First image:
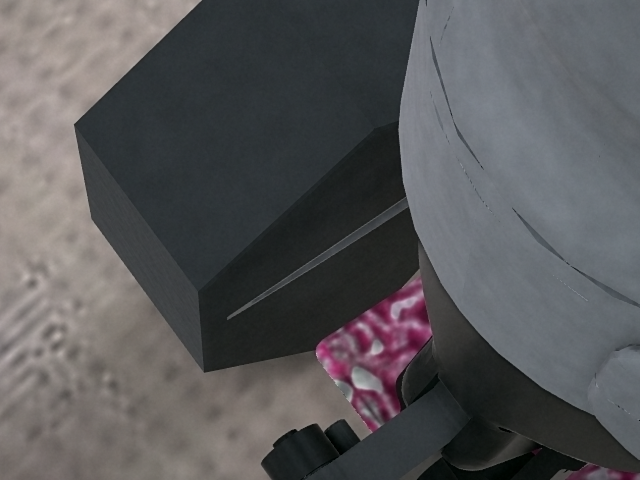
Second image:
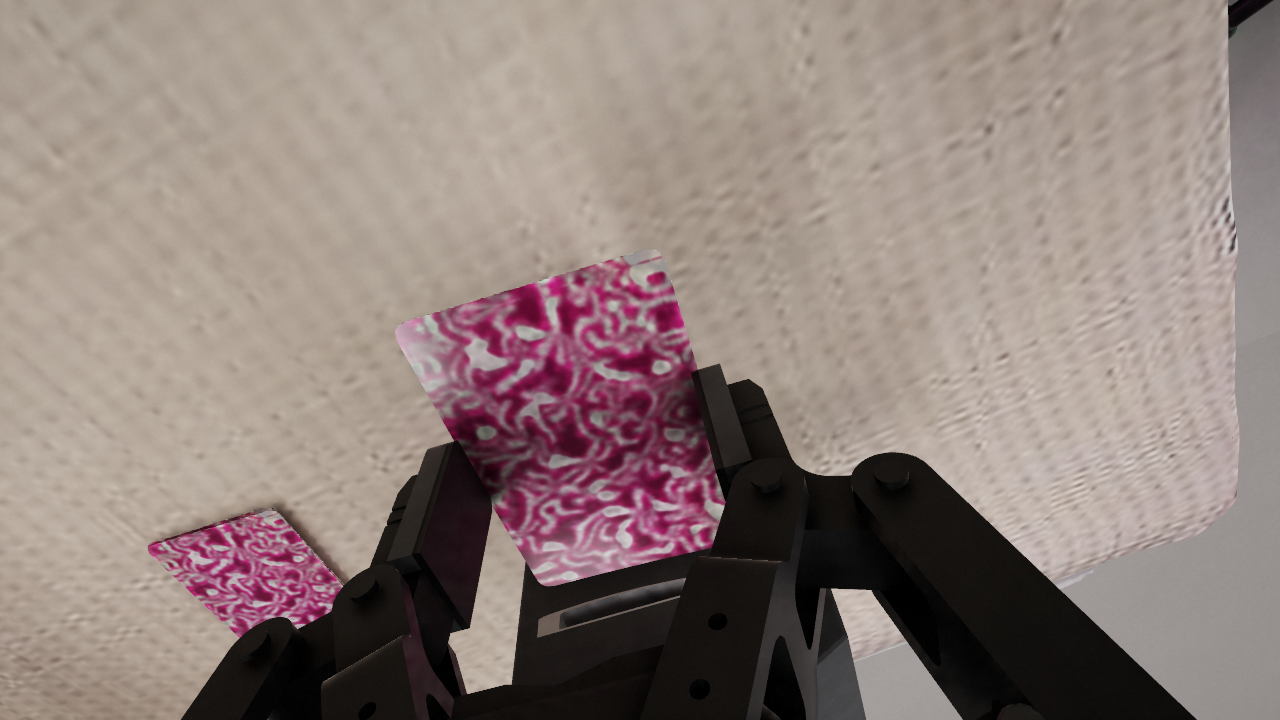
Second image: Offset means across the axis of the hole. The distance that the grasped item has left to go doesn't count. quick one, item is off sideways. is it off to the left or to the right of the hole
to the left

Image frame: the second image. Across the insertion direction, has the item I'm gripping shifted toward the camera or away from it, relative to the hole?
It has shifted toward the camera.

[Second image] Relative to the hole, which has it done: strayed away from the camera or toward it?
toward
